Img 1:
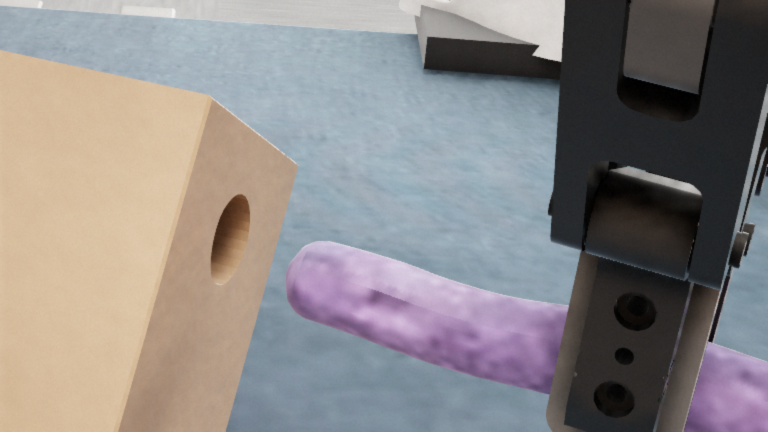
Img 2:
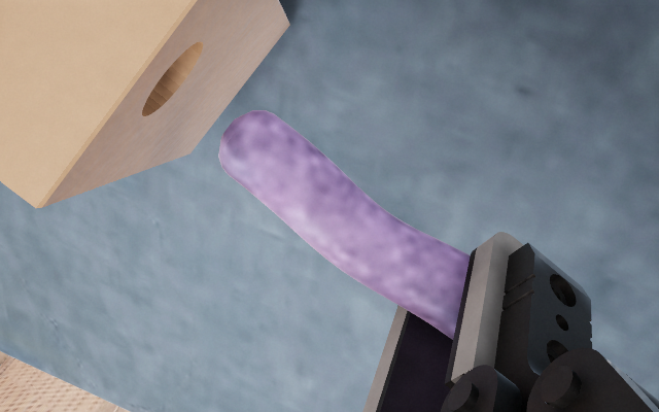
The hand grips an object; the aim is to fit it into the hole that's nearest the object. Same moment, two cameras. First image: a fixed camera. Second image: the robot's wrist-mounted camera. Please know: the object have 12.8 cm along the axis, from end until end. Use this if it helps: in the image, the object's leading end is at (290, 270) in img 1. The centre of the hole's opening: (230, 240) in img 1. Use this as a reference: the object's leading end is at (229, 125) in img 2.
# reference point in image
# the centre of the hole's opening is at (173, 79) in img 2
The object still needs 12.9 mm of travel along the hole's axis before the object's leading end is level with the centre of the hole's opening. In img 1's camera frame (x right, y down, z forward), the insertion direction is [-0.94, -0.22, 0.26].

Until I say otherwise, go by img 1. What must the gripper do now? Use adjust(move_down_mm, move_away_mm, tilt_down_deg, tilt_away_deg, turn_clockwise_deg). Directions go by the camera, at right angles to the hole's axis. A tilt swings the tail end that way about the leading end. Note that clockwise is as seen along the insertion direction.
adjust(-2.8, 0.7, -4, 2, 0)

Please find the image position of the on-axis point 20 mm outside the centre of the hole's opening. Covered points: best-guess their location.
(332, 264)

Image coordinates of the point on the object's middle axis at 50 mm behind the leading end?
(552, 355)

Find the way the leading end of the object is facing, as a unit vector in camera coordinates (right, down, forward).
[-0.91, -0.28, 0.29]

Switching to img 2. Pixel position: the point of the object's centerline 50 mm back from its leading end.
(420, 283)

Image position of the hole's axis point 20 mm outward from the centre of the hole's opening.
(258, 147)

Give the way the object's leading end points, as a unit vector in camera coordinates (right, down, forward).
[-0.76, -0.63, -0.18]

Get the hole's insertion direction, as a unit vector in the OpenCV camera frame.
[-0.78, -0.62, -0.10]

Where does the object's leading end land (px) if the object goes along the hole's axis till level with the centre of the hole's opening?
(175, 82)

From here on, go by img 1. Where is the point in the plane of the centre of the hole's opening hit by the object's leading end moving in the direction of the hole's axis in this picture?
(225, 254)
